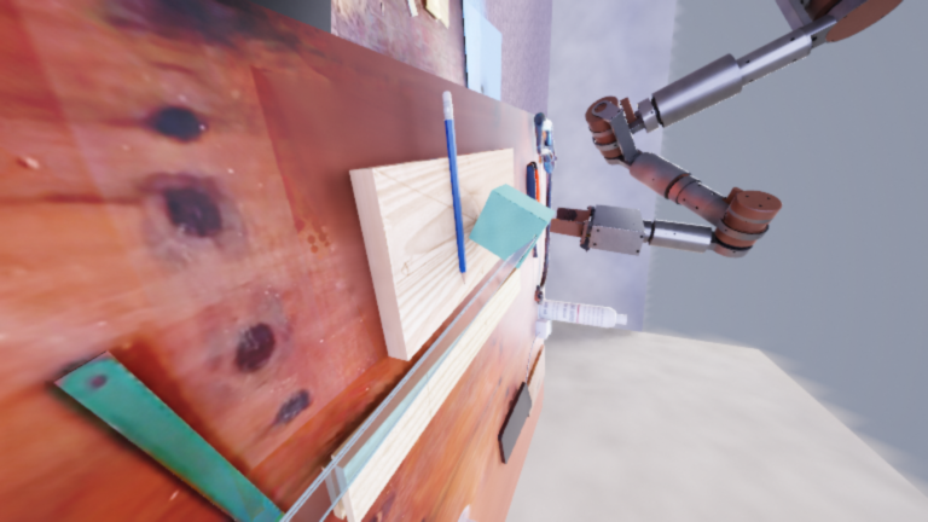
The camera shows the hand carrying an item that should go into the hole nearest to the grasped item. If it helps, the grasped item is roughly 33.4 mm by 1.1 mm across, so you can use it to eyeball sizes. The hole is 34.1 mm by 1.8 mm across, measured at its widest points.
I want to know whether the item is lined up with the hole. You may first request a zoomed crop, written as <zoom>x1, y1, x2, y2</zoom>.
<zoom>460, 190, 590, 320</zoom>
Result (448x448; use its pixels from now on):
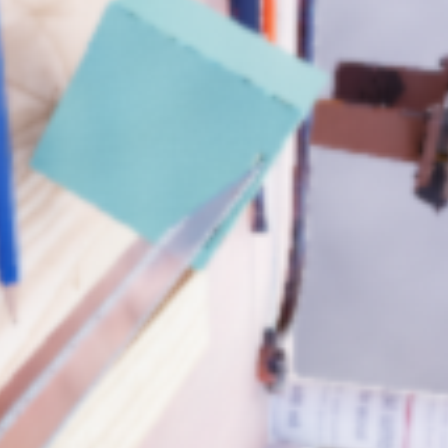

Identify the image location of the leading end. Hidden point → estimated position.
(216, 196)

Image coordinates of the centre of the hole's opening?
(232, 201)

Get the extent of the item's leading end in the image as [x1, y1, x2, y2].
[171, 162, 263, 228]

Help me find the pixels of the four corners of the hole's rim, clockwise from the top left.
(260, 150), (266, 154), (206, 249), (200, 246)

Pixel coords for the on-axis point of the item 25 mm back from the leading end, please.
(191, 225)

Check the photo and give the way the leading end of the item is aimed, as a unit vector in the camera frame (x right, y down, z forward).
[0.41, -0.34, 0.84]

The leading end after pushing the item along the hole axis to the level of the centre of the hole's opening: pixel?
(219, 192)

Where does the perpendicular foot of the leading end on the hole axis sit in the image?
(229, 205)

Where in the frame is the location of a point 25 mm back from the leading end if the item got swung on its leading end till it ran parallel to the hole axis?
(191, 226)

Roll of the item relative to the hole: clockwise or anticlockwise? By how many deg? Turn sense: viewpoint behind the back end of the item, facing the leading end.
21.7 degrees clockwise

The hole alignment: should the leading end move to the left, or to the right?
right

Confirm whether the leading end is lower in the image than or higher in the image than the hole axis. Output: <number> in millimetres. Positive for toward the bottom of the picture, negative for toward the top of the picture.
-2

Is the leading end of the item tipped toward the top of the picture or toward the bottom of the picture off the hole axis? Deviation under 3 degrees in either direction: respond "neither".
neither
